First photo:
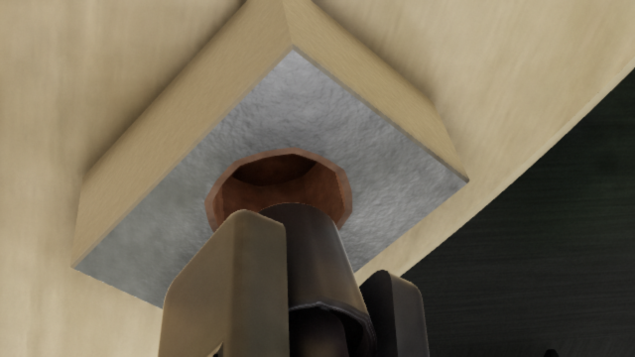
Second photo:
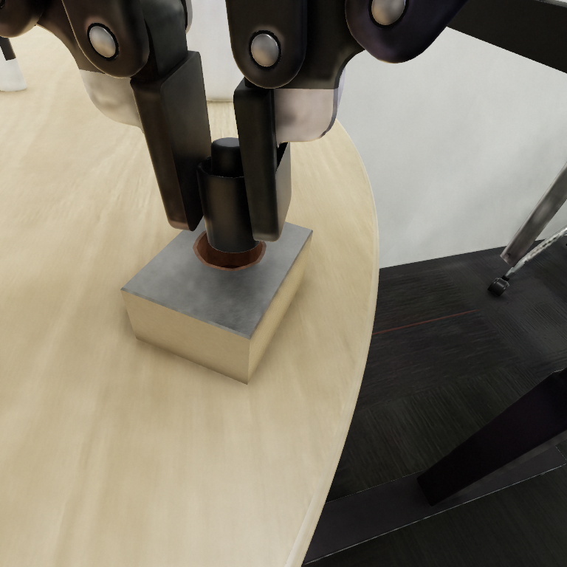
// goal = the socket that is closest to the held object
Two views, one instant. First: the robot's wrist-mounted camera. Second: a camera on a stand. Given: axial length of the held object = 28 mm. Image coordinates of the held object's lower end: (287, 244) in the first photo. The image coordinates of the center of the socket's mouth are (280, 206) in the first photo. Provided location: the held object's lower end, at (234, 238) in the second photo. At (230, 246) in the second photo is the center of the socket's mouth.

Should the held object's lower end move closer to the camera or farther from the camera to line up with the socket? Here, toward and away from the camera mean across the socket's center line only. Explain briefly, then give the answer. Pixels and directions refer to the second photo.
The second photo: leading end at (234, 238), socket at (230, 246)
The first photo: leading end at (287, 244), socket at (280, 206)
Let g be the gap along the axis, d the offset away from the second photo's camera, and s the offset to the right in the second photo
s ≈ 1.3 mm
In the second photo it looks 2.2 mm out along the axis: 0.78 g + 0.63 d = 2.2
In the first photo it looks 5.7 mm out along the axis: 0.68 g - 0.68 d + 0.27 s = 5.7
Solving: g = 5.1 mm, d = -2.8 mm
So: farther

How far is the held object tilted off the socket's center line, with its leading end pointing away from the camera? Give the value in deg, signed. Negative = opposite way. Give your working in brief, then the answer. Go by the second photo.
If it were straight, the held object would be seen about 52° from end-on
It's seen about 58° from end-on
Its tail end leans 58 - 52 = 6° farther from the camera, so its leading end points closer to the camera
So: -6
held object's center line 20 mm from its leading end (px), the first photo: (304, 340)
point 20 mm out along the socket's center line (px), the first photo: (296, 307)
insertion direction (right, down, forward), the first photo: [-0.15, -0.64, 0.76]
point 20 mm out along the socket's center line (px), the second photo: (229, 189)
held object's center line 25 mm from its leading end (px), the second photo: (231, 155)
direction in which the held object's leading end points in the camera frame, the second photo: [-0.05, 0.78, 0.62]
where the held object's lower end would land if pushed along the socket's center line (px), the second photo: (234, 252)
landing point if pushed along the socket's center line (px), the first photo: (283, 220)
